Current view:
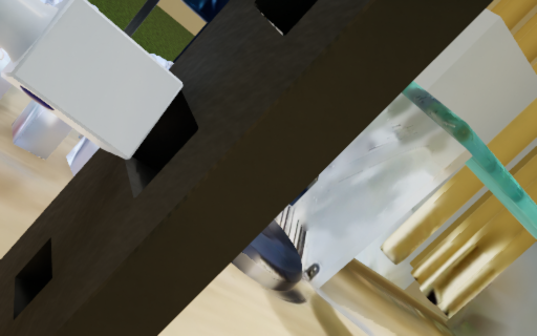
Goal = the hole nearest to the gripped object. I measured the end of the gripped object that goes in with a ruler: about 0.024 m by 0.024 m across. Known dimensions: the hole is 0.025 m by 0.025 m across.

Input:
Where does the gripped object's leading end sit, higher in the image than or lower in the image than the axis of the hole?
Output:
Higher
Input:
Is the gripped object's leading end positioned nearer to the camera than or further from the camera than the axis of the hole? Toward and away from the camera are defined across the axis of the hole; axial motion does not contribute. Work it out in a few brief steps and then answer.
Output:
Leading end at [142, 118], hole at [157, 140]
Gap along the axis ≈ 5.0 mm
Pushed straight in, it lands at [157, 128]
Its miss has a component of 7.0 px further from the camera
Scale that way ≈ 1.6 px/mm
Offset = 7.0 / 1.6 = 4.4 mm
Final answer: Further
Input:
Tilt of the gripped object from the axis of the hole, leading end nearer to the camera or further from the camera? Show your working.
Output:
If it were straight, the gripped object would be seen about 67° from end-on
It's seen about 74° from end-on
Its rear end leans 74 - 67 = 7° further from the camera, so its leading end points nearer to the camera
Final answer: Nearer
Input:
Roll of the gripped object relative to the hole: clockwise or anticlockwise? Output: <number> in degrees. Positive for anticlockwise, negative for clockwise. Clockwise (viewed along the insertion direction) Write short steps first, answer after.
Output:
Across its leading end, its midline runs from [115, 155] to [168, 83]
Matched to the hole, that would run from [113, 150] to [173, 86]
So it's rolled about 24° anticlockwise
Final answer: 24
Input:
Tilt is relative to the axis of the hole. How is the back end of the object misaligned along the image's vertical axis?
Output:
Tilted up
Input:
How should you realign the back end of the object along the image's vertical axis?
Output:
Tilt it down
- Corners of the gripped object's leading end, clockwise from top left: [154, 82], [185, 84], [129, 161], [103, 150]
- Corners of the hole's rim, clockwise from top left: [179, 85], [199, 128], [133, 199], [122, 149]
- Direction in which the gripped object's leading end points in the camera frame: [0.67, 0.56, 0.48]
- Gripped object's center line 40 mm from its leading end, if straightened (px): [3, 25]
